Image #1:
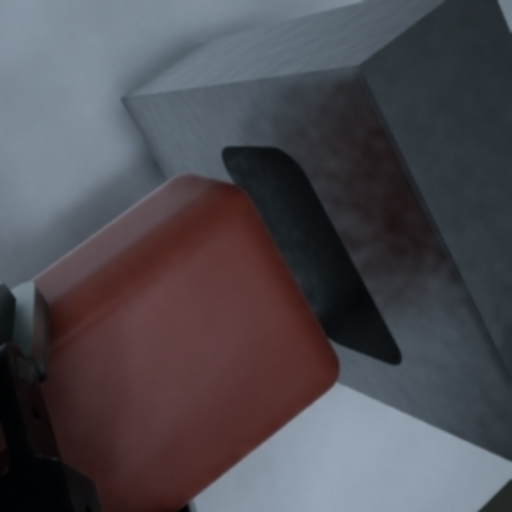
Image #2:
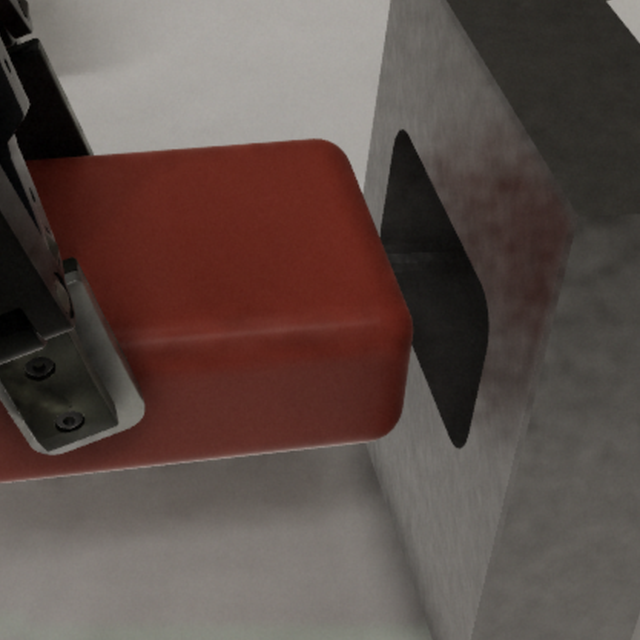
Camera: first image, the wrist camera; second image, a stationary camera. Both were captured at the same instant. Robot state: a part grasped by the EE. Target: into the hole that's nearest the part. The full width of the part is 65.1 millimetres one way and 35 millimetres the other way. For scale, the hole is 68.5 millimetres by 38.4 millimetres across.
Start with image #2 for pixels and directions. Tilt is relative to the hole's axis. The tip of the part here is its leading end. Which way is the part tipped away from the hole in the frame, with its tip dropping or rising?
rising
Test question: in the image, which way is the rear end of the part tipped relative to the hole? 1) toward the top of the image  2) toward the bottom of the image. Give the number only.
2
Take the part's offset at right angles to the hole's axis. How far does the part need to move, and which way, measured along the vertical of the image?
0.7 mm toward the bottom
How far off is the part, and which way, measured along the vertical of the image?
0.7 mm toward the top
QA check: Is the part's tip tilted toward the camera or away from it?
The tip is tilted 2° toward the camera.
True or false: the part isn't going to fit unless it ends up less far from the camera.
True
